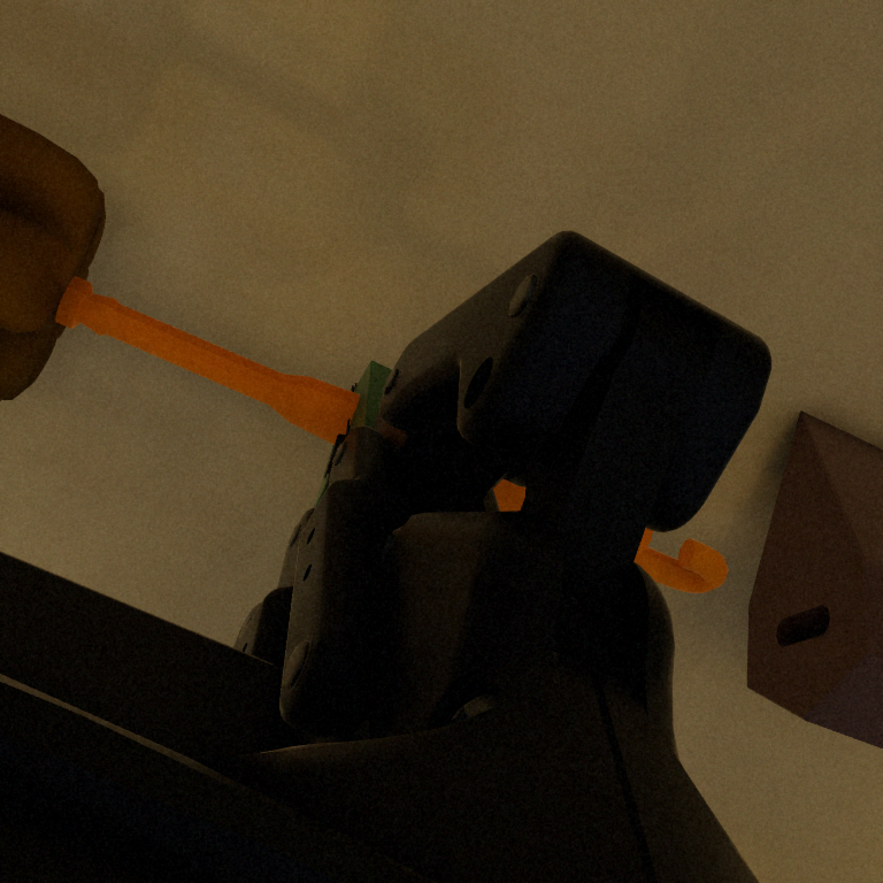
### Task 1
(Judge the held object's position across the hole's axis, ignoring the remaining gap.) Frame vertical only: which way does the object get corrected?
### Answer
Toward the bottom
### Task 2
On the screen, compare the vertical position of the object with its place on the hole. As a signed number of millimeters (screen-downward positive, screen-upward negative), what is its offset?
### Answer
-2.6 mm
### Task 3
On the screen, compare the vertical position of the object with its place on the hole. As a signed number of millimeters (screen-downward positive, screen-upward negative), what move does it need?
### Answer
+2.6 mm
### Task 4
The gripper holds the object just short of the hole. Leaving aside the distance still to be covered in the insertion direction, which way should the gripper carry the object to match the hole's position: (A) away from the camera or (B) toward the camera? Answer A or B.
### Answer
A
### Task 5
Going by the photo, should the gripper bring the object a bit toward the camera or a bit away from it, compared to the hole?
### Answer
A bit away from the camera, 1.6 mm.
